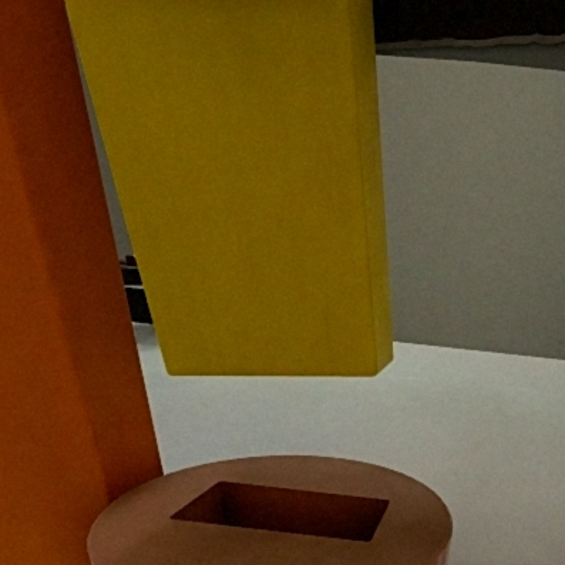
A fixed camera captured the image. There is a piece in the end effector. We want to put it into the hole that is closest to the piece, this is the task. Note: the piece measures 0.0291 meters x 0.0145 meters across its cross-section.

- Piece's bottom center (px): (289, 368)
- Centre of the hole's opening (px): (288, 508)
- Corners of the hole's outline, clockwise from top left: (167, 518), (219, 480), (390, 500), (370, 542)
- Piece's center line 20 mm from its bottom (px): (262, 203)
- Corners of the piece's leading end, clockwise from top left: (165, 376), (216, 361), (394, 361), (377, 377)
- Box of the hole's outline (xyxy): [167, 480, 390, 542]

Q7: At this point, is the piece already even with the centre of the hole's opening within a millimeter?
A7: No
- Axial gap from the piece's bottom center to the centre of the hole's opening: 21 mm
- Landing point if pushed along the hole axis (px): (297, 497)

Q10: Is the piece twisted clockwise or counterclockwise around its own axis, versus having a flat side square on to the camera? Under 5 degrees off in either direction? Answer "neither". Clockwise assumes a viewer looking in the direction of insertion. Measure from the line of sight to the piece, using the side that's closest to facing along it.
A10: Clockwise

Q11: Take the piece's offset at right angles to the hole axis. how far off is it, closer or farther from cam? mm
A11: farther, 4 mm

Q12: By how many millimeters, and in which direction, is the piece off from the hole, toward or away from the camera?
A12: 4 mm away from the camera

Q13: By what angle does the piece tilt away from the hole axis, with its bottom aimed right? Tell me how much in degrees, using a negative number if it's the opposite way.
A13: 5

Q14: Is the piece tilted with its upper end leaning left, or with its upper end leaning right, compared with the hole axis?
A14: Left

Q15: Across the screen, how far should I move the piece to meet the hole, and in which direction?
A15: 2 mm to the left

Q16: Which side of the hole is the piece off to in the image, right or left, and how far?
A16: Right, 2 mm

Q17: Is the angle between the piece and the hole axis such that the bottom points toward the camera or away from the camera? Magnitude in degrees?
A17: 2 degrees toward

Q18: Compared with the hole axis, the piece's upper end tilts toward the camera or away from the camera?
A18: Away
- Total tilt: 5 degrees
